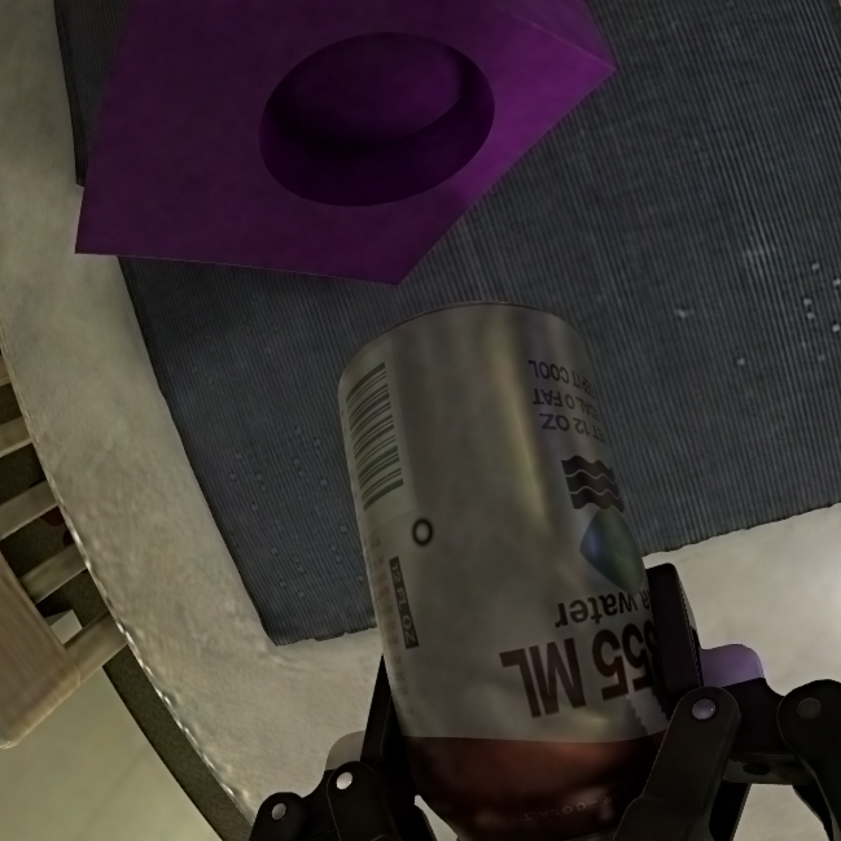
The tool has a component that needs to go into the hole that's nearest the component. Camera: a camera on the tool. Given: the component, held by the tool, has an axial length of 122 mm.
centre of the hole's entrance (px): x=375, y=129
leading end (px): x=456, y=355
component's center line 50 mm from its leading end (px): x=495, y=533
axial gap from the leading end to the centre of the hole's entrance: 72.1 mm
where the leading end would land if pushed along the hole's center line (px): x=418, y=161
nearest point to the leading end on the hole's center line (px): x=406, y=333
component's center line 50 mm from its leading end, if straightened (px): x=498, y=535
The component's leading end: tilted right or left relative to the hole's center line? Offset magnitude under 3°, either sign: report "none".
none
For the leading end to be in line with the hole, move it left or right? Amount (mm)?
left, 11.5 mm
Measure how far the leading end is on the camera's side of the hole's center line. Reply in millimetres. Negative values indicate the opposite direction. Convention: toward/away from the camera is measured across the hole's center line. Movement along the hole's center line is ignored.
-18.3
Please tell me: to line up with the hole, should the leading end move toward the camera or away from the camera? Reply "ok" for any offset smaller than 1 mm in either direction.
toward
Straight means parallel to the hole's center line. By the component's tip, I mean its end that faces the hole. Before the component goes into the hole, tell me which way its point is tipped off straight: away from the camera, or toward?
Away
